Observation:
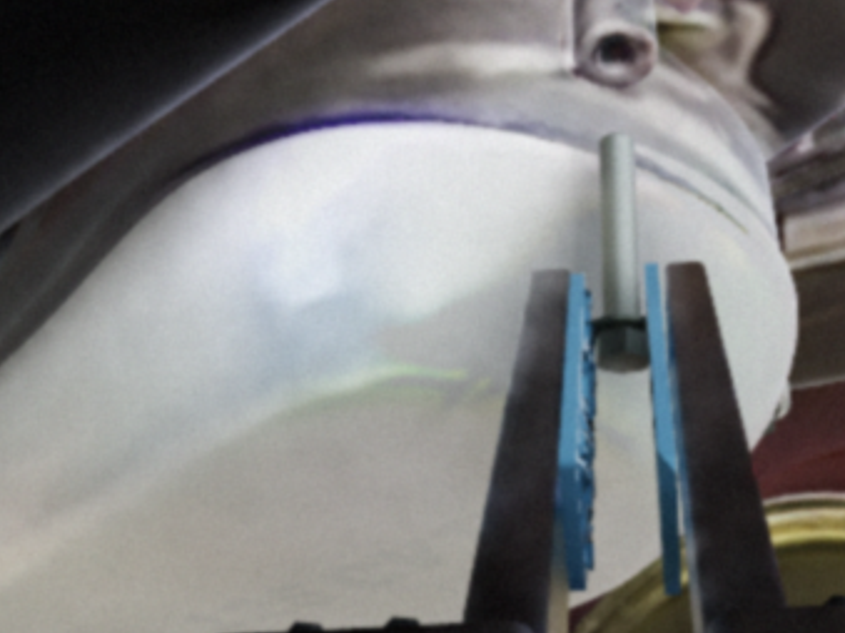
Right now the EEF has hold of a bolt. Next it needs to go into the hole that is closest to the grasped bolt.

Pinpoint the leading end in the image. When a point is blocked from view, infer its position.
[616, 140]

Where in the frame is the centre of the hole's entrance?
[615, 57]

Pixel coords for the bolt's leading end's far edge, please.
[616, 149]

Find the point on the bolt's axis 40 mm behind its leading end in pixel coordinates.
[623, 365]

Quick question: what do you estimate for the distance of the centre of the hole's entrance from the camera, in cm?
21.8 cm

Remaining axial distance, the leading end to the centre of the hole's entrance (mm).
17.9 mm

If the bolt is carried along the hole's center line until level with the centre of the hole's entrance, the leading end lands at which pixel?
[614, 71]

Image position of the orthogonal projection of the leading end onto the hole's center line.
[617, 126]

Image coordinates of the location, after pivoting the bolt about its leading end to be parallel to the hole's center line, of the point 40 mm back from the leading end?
[622, 327]

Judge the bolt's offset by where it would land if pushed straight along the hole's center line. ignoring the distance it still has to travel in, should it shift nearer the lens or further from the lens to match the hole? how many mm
nearer the lens, 3.1 mm

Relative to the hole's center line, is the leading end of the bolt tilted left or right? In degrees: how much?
0 degrees

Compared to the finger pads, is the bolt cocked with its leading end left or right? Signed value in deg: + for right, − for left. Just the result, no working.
1

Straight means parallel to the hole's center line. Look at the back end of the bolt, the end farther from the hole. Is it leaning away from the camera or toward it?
Away

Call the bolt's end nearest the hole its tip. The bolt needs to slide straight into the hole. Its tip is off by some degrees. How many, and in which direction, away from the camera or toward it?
17 degrees, toward the camera.
